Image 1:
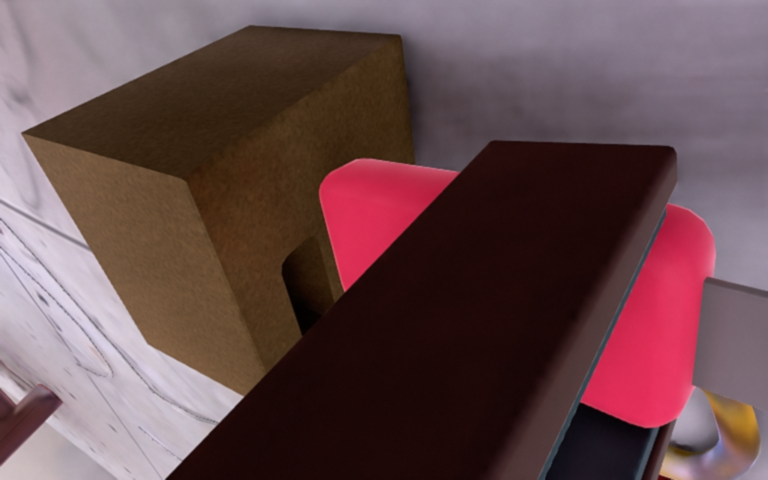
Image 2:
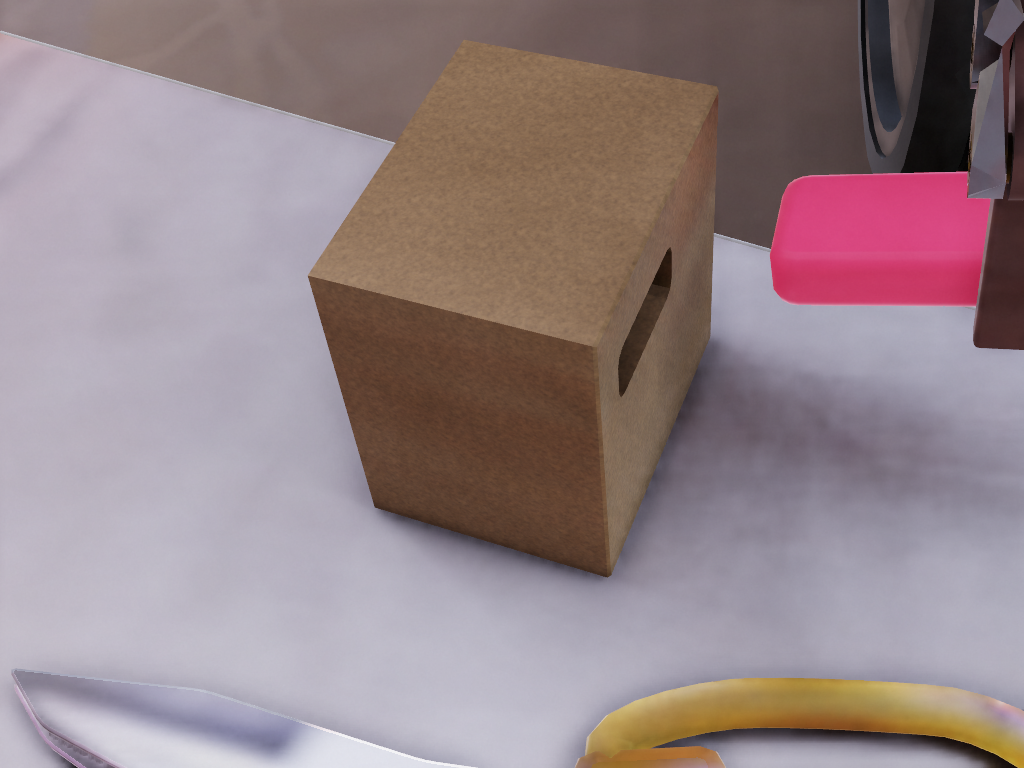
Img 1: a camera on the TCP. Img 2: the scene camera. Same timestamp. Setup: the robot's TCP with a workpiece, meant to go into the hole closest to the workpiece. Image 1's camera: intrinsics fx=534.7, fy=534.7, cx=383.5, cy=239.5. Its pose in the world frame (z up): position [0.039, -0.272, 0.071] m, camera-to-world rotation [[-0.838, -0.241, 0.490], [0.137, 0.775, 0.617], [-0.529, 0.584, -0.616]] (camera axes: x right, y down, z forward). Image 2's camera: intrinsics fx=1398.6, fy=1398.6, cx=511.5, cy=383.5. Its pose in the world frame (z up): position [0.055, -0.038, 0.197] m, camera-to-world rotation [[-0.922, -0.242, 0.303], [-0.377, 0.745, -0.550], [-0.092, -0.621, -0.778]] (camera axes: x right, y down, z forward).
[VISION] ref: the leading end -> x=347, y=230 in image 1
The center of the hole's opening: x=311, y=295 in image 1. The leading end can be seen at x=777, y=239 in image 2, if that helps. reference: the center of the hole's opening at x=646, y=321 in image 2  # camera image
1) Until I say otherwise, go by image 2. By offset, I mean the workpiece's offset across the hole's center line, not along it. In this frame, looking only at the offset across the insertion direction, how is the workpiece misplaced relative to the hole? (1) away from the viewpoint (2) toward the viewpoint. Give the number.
1

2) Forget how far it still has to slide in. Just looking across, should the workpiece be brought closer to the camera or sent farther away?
closer
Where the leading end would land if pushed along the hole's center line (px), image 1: x=280, y=211
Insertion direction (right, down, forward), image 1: [-0.84, -0.24, 0.49]
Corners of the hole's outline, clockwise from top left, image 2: x=671, y=240, x=671, y=288, x=619, y=404, x=617, y=357

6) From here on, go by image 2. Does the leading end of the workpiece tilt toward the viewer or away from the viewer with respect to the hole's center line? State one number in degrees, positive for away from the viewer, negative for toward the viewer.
+0.8
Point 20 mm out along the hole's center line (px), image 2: x=757, y=348

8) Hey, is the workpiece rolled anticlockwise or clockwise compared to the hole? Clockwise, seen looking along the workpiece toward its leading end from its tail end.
Clockwise

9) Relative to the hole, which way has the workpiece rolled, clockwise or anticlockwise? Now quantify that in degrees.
Clockwise, 6.2°
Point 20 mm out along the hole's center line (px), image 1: x=385, y=323
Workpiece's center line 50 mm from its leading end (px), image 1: x=625, y=311
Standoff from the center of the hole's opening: 16.5 mm
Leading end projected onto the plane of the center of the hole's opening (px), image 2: x=689, y=220

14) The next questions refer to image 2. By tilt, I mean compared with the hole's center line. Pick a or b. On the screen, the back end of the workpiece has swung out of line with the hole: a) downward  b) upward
b

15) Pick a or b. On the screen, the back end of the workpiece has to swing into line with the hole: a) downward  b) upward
a
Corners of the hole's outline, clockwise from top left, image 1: x=278, y=264, x=315, y=230, x=339, y=320, x=308, y=355

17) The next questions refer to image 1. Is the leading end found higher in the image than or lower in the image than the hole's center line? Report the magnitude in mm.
Higher, 14.6 mm

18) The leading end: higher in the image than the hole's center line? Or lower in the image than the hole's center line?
Higher
